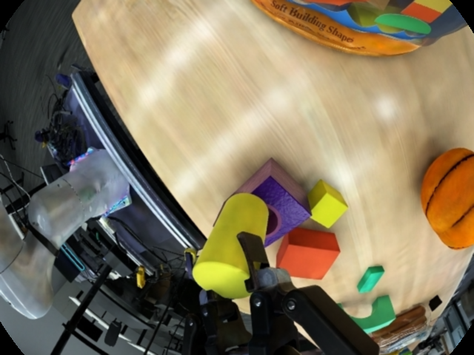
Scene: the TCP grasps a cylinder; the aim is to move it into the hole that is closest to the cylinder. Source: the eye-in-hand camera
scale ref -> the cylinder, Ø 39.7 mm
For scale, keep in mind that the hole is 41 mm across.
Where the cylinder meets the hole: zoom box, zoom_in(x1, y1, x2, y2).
zoom_in(140, 70, 380, 310)
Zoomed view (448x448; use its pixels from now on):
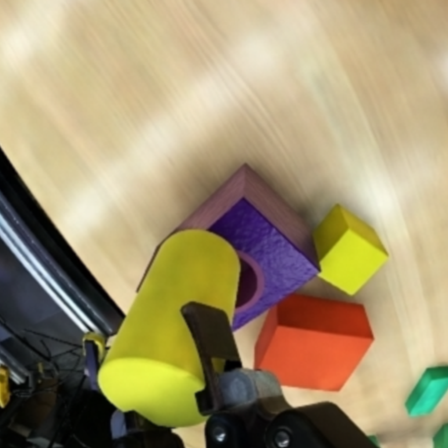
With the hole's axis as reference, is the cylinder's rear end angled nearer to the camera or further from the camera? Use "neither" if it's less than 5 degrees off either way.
neither
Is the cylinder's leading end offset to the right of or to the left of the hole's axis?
Left
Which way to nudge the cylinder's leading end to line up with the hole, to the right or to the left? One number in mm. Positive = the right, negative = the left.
13
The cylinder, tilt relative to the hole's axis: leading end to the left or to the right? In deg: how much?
2 degrees right
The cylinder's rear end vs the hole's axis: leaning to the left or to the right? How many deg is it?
2 degrees left
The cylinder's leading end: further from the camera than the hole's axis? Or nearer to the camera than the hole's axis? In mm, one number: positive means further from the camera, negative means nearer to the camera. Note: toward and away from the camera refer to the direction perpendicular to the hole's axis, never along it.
-25
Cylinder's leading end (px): (198, 264)
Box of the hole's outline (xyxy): [185, 252, 257, 310]
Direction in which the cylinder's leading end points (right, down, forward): [0.22, -0.43, 0.88]
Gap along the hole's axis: 21 mm
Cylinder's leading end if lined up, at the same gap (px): (217, 307)
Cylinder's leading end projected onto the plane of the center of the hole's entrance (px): (204, 241)
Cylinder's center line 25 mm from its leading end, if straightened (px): (190, 297)
